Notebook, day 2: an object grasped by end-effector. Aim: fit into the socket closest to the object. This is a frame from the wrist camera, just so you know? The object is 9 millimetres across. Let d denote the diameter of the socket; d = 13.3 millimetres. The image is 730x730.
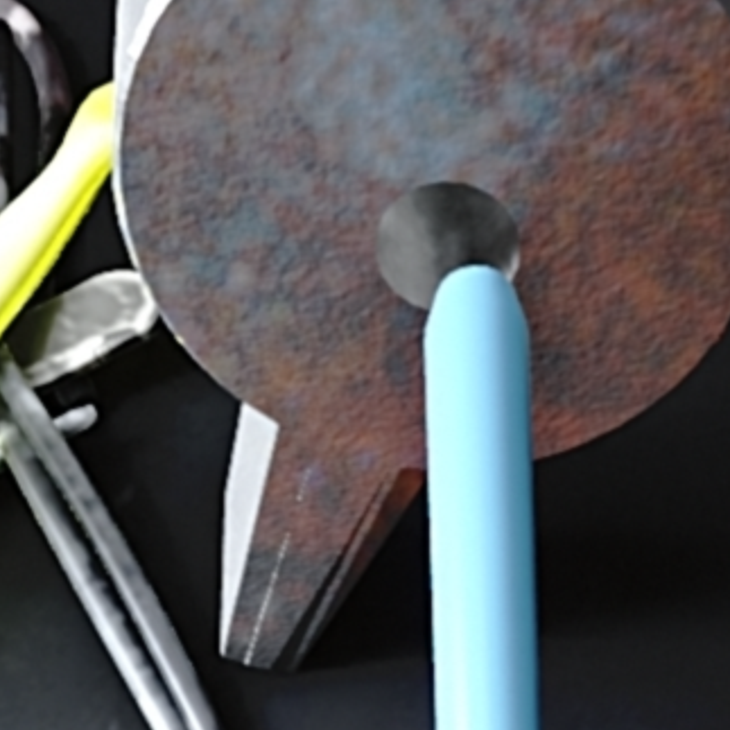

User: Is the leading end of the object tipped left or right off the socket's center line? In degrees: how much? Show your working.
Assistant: Leading end at [476, 298]
30 mm back along its center line: [486, 622]
If it were straight, that would be at [479, 609]
The difference has a component of 6.4 px right
At about 11.8 px/mm, that's 6.4 / 11.8 = 0.5 mm
Its back end leans asin(0.5 / 30) = 1° that way, so its leading end points left
Answer: left, 1°
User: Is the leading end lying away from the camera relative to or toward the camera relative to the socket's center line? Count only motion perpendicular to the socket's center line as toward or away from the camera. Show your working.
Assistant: Leading end at [476, 298], socket at [448, 251]
Gap along the axis ≈ 8.3 mm
Pushed straight in, it lands at [475, 218]
Its miss has a component of 32.9 px toward the camera
Scale that way ≈ 10.02 px/mm
Offset = 32.9 / 10.02 = 3.3 mm
Answer: toward
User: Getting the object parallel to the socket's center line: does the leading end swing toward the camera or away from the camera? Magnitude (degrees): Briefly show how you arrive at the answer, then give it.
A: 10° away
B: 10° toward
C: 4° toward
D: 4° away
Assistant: Leading end at [476, 298]
30 mm back along its center line: [486, 622]
If it were straight, that would be at [479, 609]
The difference has a component of 13.3 px away from the camera
At about 6.71 px/mm, that's 13.3 / 6.71 = 2.0 mm
Its back end leans asin(2.0 / 30) = 4° that way, so its leading end points toward the camera
Answer: D
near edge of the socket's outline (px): [446, 181]
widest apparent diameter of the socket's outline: 144 px
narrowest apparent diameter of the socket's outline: 129 px
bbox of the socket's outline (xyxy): [375, 181, 519, 311]
